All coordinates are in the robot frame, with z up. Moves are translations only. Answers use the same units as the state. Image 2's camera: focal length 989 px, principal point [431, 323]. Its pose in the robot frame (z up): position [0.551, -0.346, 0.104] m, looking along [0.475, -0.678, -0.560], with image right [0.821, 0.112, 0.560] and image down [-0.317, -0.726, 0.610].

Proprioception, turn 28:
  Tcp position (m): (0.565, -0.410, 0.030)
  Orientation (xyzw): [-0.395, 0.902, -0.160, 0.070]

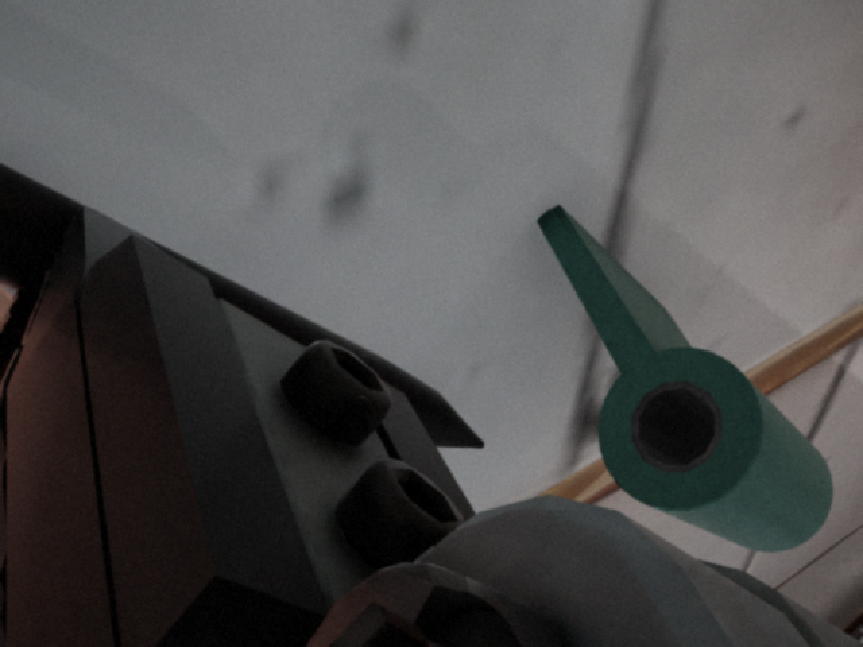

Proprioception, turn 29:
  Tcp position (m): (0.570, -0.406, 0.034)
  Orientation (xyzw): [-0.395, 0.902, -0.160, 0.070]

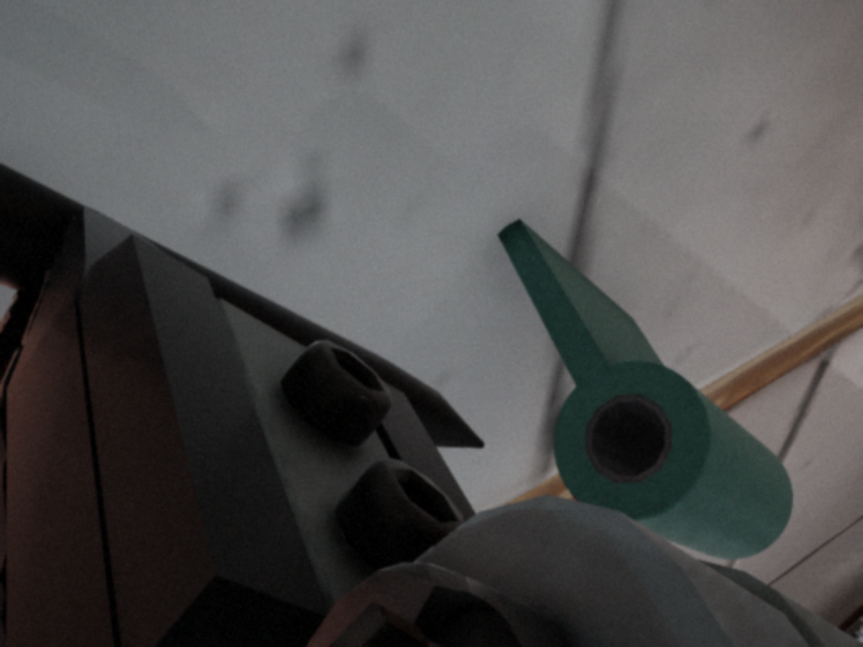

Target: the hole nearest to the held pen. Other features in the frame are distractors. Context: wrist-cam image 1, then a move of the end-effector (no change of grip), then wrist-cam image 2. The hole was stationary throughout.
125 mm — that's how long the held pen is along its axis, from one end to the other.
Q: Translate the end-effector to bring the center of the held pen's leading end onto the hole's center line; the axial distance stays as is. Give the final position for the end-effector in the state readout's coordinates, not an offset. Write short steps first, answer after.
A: Now at (0.570, -0.406, 0.034)
Move by (0.008, 0.008, 0.003)
x: 0.570 + 0.008 = 0.578
y: -0.406 + 0.008 = -0.398
z: 0.034 + 0.003 = 0.037
Answer: (0.578, -0.398, 0.037)
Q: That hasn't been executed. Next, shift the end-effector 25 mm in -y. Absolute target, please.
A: (0.570, -0.431, 0.034)
